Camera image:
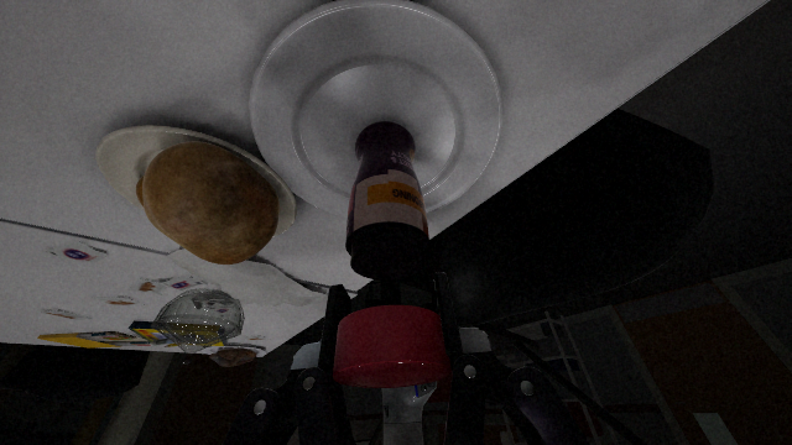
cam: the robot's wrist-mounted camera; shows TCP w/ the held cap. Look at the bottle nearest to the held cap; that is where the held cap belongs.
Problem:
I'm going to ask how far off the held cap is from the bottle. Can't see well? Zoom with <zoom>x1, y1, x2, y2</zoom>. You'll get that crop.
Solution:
<zoom>300, 200, 510, 410</zoom>
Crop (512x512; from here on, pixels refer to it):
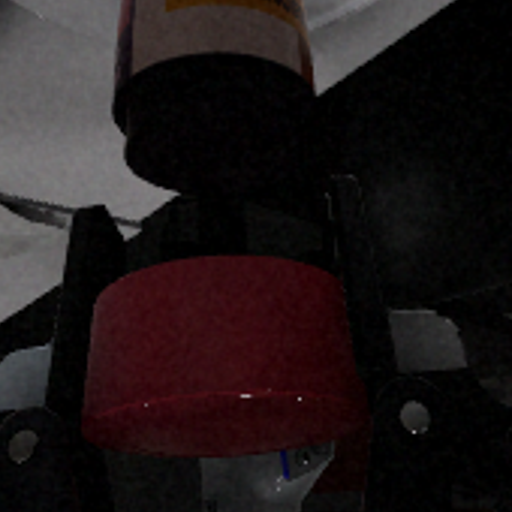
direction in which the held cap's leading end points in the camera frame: [-0.05, -0.74, 0.67]
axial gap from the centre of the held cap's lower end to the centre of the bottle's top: 33.0 mm
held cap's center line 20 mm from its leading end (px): (226, 424)
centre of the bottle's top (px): (216, 157)
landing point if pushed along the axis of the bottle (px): (218, 156)
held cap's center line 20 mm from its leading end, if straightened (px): (225, 425)
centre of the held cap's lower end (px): (222, 307)
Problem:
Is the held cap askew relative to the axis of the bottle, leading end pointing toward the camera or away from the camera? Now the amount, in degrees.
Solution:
away, 5 deg
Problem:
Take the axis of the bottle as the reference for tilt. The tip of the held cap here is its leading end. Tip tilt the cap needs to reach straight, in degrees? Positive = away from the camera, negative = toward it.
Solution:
-5°
